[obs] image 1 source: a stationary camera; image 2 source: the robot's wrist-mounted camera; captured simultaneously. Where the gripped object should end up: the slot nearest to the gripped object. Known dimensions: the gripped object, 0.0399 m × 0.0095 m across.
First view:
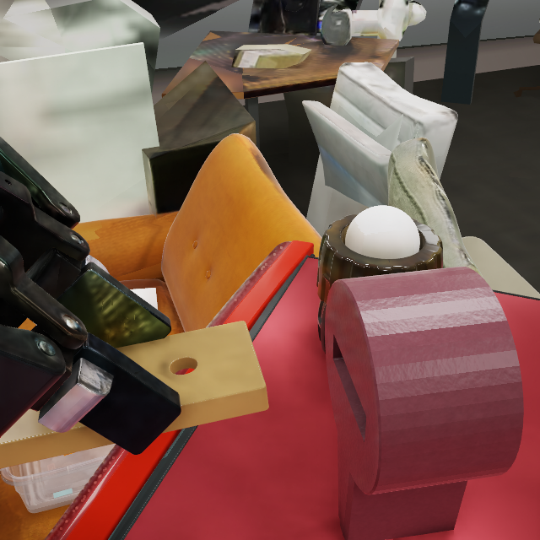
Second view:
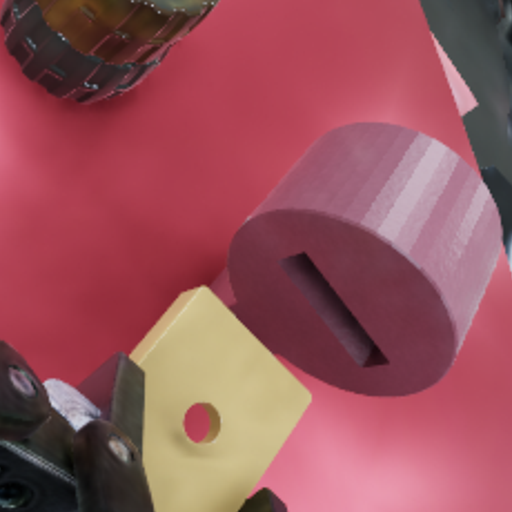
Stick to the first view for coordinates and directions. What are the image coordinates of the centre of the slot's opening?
x=348, y=384
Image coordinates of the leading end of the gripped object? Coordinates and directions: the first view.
x=256, y=361
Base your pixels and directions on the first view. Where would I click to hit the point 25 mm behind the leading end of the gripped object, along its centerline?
x=184, y=377
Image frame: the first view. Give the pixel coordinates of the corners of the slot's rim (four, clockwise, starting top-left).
x=333, y=333, x=366, y=416, x=364, y=443, x=332, y=358
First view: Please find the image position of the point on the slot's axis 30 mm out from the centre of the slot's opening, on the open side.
x=257, y=396
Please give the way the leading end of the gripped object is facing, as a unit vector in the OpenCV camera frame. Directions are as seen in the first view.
[0.97, -0.19, 0.13]
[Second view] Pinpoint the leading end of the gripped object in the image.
x=250, y=344
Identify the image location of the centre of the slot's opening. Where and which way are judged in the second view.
x=334, y=313
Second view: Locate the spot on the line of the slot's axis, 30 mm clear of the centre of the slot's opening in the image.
x=280, y=395
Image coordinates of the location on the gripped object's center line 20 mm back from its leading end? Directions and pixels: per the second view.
x=203, y=408
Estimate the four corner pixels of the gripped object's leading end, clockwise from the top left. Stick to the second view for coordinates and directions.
x=183, y=289, x=204, y=282, x=314, y=396, x=291, y=398
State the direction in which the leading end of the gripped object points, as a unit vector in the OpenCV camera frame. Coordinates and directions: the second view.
[0.55, -0.58, 0.61]
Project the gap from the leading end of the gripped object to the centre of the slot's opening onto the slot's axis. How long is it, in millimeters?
28.0 mm
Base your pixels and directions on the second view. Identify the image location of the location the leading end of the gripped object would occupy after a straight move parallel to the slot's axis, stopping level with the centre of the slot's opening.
x=305, y=270
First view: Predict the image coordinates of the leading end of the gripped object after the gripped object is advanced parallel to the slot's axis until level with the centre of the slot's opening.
x=336, y=352
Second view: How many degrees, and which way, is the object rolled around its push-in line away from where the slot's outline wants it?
3.0° counterclockwise.
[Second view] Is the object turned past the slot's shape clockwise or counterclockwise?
counterclockwise
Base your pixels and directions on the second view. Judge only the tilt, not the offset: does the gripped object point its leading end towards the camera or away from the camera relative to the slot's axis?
Towards
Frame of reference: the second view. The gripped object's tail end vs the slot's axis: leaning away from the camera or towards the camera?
Away
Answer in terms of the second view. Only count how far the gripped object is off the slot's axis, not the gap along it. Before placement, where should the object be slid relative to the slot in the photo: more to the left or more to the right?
It should be slid more to the right.
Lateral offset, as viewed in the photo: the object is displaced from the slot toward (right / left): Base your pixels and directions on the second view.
Left
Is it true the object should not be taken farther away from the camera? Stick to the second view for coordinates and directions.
No
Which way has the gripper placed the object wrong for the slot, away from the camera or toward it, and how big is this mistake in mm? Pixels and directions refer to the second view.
Toward the camera, 8.6 mm.
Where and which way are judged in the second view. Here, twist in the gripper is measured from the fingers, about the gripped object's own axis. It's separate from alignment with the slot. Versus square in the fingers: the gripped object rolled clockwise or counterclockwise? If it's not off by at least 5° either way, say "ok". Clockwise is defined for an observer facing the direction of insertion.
ok
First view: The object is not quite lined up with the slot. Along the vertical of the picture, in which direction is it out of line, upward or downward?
Upward
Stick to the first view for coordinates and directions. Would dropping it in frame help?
Yes
